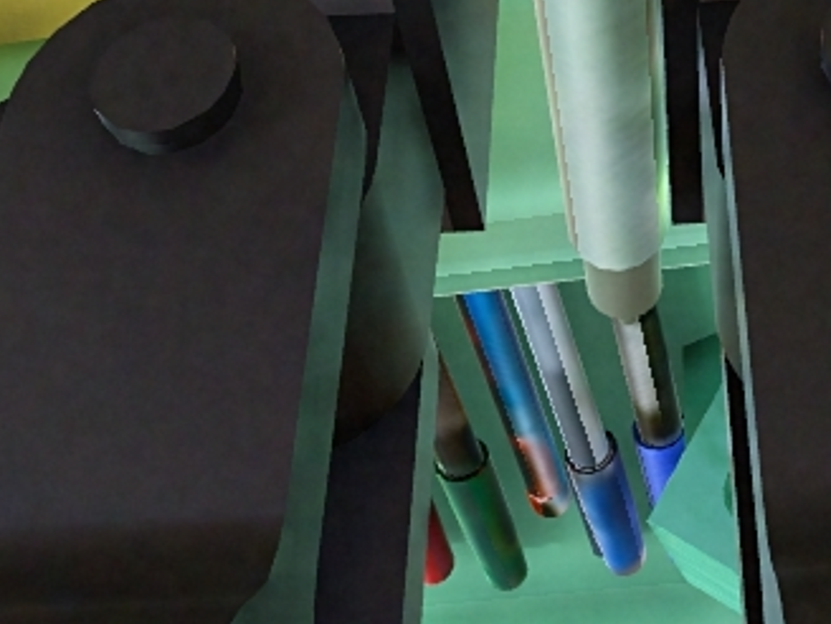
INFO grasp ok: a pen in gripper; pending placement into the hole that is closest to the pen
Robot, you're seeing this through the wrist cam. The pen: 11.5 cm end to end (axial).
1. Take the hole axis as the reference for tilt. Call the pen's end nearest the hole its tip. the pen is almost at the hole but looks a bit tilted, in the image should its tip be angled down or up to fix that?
its tip should be angled up.
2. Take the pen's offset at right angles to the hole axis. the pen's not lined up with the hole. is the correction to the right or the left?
to the right
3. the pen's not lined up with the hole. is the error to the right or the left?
to the left
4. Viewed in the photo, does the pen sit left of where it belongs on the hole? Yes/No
Yes
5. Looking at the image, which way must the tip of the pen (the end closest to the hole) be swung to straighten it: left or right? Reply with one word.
right
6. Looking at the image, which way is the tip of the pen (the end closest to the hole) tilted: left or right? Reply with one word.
left
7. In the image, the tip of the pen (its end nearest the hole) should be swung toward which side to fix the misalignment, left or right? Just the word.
right
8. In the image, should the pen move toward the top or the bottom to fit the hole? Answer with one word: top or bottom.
top
